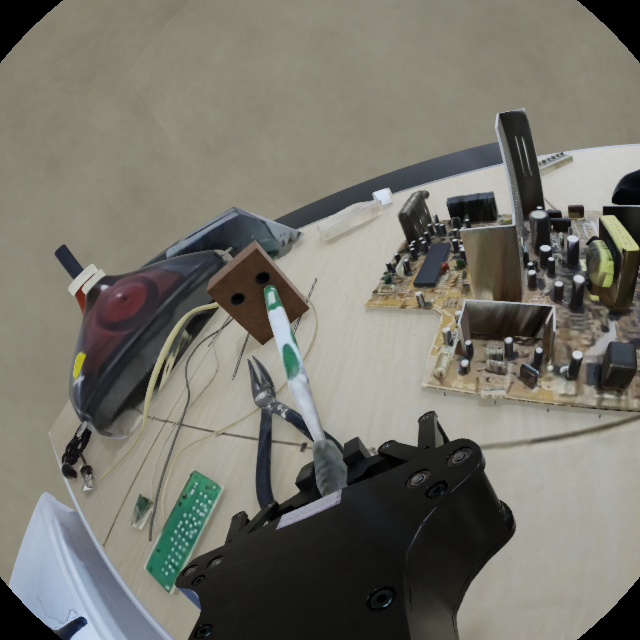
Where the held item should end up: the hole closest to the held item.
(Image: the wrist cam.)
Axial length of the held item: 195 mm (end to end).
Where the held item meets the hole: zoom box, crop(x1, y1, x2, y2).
crop(230, 240, 330, 340)
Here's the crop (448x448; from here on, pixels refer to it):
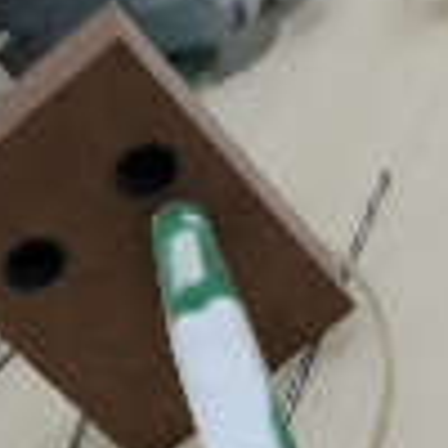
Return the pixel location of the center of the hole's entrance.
[145, 171]
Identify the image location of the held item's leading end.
[177, 222]
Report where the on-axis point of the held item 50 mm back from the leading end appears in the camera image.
[219, 358]
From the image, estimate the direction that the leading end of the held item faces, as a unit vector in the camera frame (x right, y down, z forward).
[-0.29, -0.53, 0.80]
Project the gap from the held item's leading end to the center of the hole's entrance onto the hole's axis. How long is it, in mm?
Hard to tell at this size: roughly 0 to 26 mm. A closer look would help.
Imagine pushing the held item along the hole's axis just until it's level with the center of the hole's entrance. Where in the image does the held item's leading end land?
[172, 202]
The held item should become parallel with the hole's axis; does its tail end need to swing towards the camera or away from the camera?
towards
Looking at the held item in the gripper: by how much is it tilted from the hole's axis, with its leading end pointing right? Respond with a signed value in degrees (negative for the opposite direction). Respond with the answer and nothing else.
-1
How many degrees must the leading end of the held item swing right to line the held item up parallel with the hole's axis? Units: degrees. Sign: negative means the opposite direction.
+1
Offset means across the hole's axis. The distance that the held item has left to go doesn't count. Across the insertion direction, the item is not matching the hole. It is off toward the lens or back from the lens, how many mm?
Back from the lens, 7.9 mm.
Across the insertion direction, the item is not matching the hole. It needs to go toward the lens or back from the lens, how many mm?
Toward the lens, 7.9 mm.
